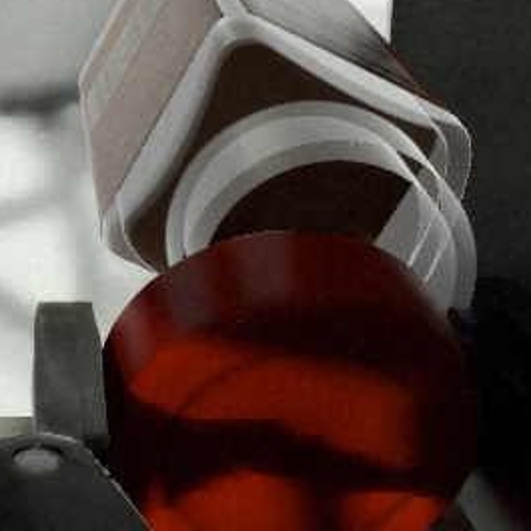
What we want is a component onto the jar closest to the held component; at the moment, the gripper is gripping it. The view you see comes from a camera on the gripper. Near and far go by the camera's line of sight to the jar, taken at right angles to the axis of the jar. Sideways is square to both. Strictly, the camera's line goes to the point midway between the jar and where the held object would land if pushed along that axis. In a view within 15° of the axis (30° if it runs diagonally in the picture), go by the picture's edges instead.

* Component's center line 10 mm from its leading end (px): (288, 432)
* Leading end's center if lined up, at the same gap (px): (342, 310)
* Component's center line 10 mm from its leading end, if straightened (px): (289, 420)
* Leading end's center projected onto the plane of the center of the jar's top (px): (263, 344)
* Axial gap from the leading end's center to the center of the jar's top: 7.8 mm
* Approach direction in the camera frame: [-0.03, -0.35, 0.94]
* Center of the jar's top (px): (328, 281)

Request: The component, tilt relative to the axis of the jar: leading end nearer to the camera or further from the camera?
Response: Nearer
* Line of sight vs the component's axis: 42°
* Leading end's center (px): (274, 376)
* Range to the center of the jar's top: 17.4 cm

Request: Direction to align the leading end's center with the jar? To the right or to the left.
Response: Right

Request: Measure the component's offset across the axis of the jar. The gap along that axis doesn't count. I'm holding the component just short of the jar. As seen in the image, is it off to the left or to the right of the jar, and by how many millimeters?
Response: To the left, 10.8 mm

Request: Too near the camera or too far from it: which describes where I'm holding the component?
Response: Too far from it.

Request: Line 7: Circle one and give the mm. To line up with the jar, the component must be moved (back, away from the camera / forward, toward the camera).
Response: Forward, toward the camera, 5.2 mm

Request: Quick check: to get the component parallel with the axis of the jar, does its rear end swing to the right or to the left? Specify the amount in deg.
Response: 4° right
